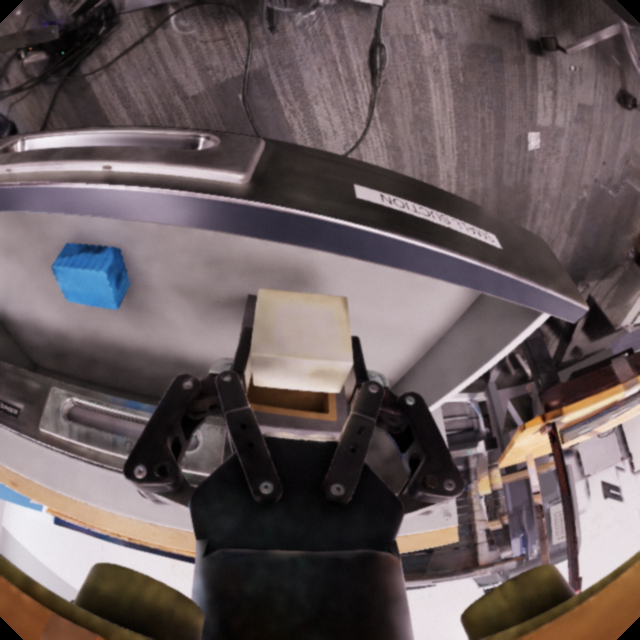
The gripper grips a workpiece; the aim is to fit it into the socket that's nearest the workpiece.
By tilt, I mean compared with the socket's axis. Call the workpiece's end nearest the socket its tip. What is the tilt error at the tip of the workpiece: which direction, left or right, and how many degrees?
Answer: Right, 6°

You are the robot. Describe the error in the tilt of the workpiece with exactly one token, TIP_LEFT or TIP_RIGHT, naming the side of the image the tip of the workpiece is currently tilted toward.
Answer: TIP_RIGHT

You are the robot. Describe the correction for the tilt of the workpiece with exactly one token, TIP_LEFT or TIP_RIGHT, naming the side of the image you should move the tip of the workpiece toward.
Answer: TIP_LEFT

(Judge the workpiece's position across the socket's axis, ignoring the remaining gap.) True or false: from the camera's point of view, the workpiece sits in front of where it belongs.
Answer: False

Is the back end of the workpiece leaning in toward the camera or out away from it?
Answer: toward

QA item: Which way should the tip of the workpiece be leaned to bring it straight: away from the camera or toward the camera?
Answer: The tip should be leaned 5° toward the camera.
